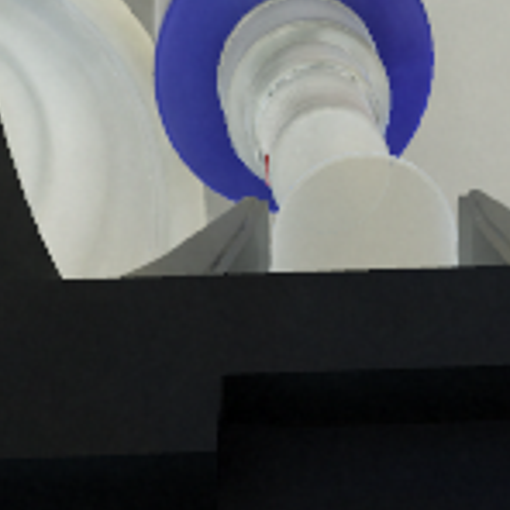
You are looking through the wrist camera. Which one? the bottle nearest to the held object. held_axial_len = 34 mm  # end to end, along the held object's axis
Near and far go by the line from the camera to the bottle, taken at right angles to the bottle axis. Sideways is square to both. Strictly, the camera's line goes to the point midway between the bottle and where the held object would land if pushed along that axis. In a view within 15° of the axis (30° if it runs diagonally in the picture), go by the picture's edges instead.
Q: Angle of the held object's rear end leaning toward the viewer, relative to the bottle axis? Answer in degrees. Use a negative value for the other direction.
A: -3.9

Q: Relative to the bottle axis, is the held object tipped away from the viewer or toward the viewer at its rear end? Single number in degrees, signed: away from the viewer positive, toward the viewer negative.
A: 3.9

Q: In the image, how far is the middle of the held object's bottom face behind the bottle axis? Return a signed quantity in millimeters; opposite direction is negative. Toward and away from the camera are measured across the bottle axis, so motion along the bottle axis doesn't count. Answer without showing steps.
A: -1.9
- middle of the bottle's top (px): [331, 171]
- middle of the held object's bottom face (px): [364, 242]
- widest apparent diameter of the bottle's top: 131 px
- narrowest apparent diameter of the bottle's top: 119 px
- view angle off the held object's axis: 29.4 degrees
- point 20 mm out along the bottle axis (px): [352, 230]
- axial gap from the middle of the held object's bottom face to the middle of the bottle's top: 28.9 mm
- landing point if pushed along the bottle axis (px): [332, 155]
